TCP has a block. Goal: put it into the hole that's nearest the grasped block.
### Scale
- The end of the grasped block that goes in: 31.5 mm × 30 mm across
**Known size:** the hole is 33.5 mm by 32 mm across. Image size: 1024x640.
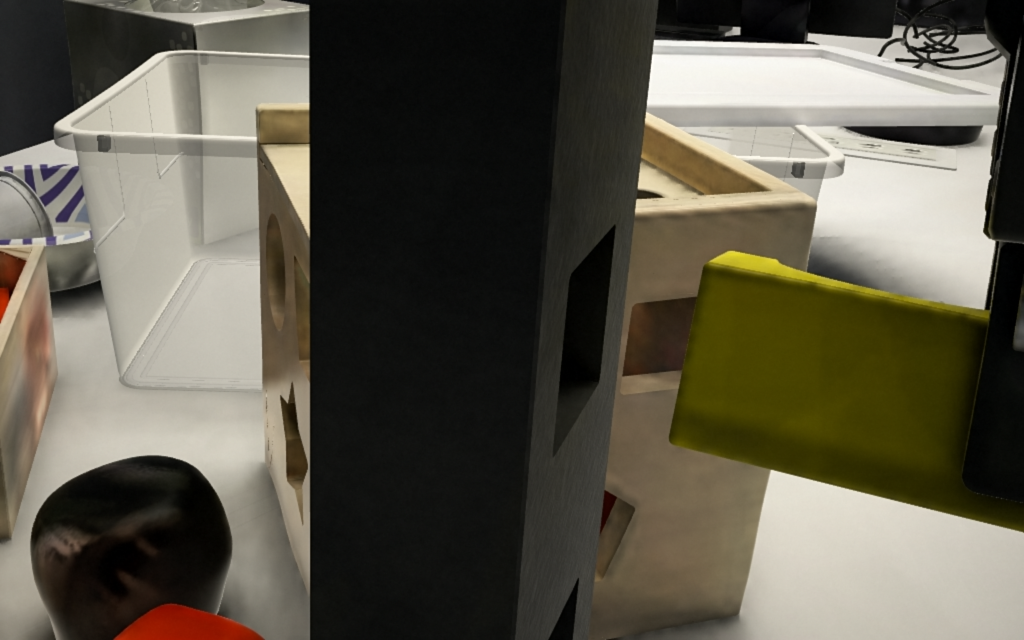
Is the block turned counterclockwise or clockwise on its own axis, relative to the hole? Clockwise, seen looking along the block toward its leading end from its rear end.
clockwise
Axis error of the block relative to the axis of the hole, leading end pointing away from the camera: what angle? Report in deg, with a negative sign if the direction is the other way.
0
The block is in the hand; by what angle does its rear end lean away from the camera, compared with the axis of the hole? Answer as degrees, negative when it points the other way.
0
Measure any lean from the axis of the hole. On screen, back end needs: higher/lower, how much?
Higher, 2°
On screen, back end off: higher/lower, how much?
Lower, 2°
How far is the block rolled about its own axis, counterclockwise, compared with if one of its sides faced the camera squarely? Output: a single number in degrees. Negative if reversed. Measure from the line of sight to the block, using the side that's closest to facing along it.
+9
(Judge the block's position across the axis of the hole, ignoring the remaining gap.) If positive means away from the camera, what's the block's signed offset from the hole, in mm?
+4.0 mm
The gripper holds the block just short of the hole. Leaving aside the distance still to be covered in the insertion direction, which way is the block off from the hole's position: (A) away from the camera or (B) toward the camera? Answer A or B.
A
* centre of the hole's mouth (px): (585, 336)
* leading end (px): (697, 341)
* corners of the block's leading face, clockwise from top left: (703, 258), (725, 249), (693, 411), (666, 444)
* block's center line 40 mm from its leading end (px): (936, 392)
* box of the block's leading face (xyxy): [666, 249, 725, 444]
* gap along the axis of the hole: 19.0 mm
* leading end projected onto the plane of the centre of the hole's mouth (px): (592, 322)
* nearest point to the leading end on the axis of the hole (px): (692, 356)
